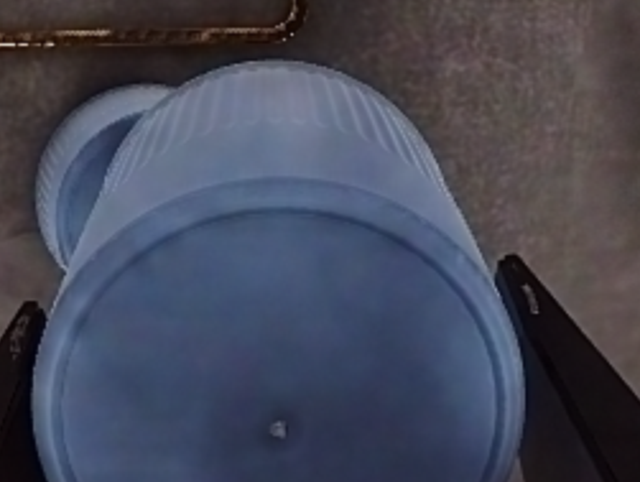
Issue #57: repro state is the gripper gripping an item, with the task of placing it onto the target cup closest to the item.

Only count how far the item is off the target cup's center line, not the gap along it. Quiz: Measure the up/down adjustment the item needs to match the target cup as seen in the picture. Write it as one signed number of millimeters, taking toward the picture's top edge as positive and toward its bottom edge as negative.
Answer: +3 mm
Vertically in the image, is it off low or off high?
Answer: Low
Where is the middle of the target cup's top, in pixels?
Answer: [167, 221]
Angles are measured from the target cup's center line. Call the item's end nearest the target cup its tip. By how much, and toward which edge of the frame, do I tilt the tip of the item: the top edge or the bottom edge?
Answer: 5.3° toward the bottom edge
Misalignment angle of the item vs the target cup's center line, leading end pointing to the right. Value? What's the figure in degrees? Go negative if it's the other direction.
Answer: 11.1
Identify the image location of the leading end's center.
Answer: [273, 240]
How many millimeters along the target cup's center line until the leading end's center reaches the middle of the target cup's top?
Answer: Can't tell exactly from nearly end-on: roughly 6 to 28 mm. A side view would help.
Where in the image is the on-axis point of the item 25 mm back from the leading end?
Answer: [274, 265]
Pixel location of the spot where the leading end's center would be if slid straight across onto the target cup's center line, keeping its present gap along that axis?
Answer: [172, 227]
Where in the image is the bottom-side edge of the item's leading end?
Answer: [273, 406]
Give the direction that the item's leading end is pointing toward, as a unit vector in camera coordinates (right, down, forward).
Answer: [0.03, -0.04, 1.00]
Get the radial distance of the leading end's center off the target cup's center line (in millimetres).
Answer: 24 mm
